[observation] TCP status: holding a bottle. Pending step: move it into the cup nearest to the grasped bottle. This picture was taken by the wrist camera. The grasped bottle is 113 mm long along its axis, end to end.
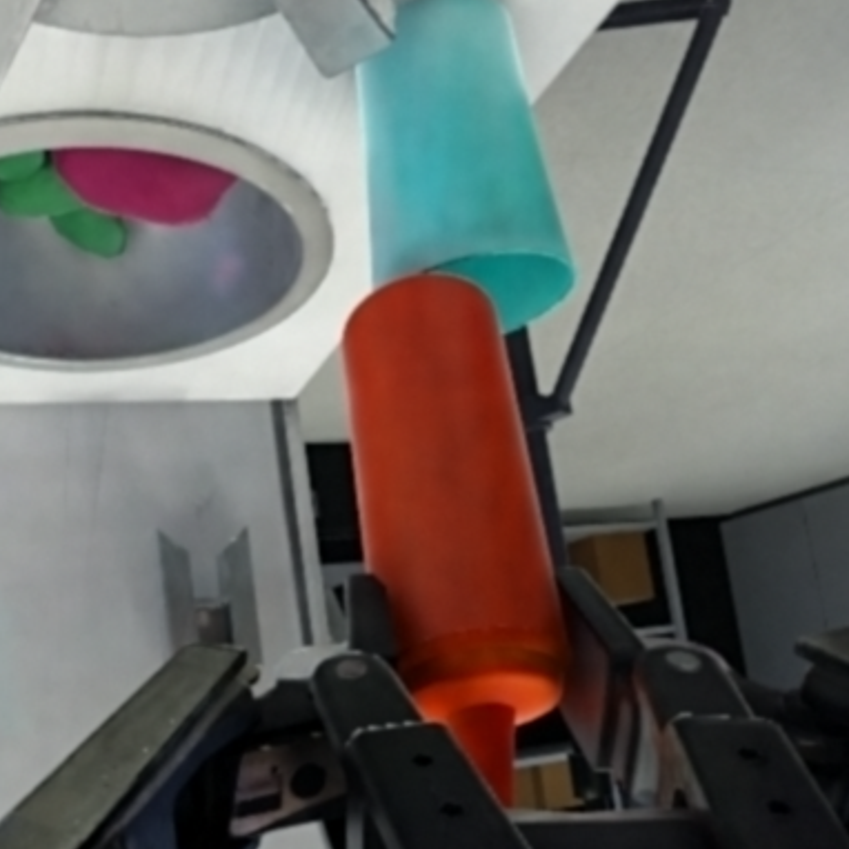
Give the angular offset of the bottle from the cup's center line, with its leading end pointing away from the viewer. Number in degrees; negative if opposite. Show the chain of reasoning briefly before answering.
If it were straight, the bottle would be seen about 68° from end-on
It's seen about 45° from end-on
Its tail end leans 68 - 45 = 23° toward the viewer, so its leading end points away from the viewer
Answer: 23
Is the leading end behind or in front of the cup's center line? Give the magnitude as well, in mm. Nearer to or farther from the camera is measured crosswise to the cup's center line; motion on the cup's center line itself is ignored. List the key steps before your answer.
Leading end at (418, 332), cup at (472, 303)
Gap along the axis ≈ 9.6 mm
Pushed straight in, it lands at (412, 293)
Its miss has a component of 23.7 px toward the viewer
Scale that way ≈ 1.81 px/mm
Offset = 23.7 / 1.81 = 13.1 mm
Answer: 13.1 mm in front
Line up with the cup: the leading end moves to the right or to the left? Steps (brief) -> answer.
Leading end at (418, 332), cup at (472, 303)
Gap along the axis ≈ 9.6 mm
Pushed straight in, it lands at (412, 293)
Its miss has a component of 58.2 px to the left
Scale that way ≈ 4.38 px/mm
Offset = 58.2 / 4.38 = 13.3 mm
Answer: Right
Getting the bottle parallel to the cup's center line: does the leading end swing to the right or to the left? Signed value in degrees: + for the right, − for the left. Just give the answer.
1
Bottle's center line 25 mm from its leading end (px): (431, 417)
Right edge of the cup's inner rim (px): (572, 280)
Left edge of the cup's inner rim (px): (377, 324)
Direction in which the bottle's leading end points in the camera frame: [-0.04, -0.88, 0.48]
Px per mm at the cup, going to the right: 4.3
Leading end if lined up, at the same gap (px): (478, 341)
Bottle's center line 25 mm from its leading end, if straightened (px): (433, 438)
